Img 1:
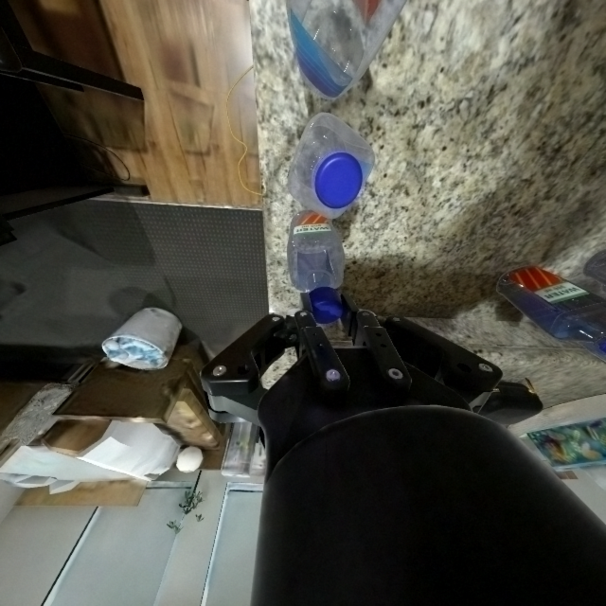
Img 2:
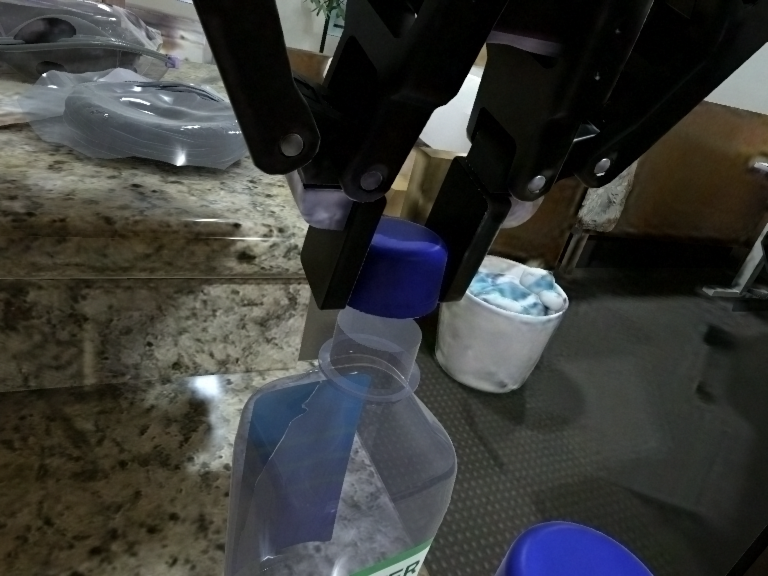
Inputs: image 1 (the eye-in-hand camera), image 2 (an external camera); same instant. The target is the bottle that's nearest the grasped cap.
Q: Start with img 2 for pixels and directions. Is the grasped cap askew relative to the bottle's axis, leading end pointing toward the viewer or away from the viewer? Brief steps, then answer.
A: If it were straight, the grasped cap would be seen about 62° from end-on
It's seen about 64° from end-on
Its tail end leans 64 - 62 = 2° away from the viewer, so its leading end points toward the viewer
Final answer: toward
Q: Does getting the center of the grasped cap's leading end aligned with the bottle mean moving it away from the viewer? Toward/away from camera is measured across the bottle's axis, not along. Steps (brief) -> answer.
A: Img 2: leading end at (383, 292), bottle at (380, 325)
Img 1: leading end at (323, 299), bottle at (319, 291)
Let g be the gap along the axis, d the offset away from img 2's camera, and s the offset to the right in img 2
s ≈ -1.5 mm
In img 2 it looks 9.3 mm out along the axis: 0.85 g + 0.52 d = 9.3
In img 1 it looks 2.1 mm across the axis (right is positive): -0.7 d - 0.72 s = 2.1
Solving: g = 11.8 mm, d = -1.5 mm
Final answer: yes
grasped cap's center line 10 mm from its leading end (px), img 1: (324, 307)
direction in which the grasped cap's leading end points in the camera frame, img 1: [-0.04, -0.69, 0.72]
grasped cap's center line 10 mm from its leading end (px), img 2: (390, 260)
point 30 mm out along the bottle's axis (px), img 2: (404, 234)
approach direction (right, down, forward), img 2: [-0.23, 0.85, 0.47]
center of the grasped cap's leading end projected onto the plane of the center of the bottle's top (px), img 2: (374, 326)
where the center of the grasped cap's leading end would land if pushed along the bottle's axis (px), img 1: (322, 291)
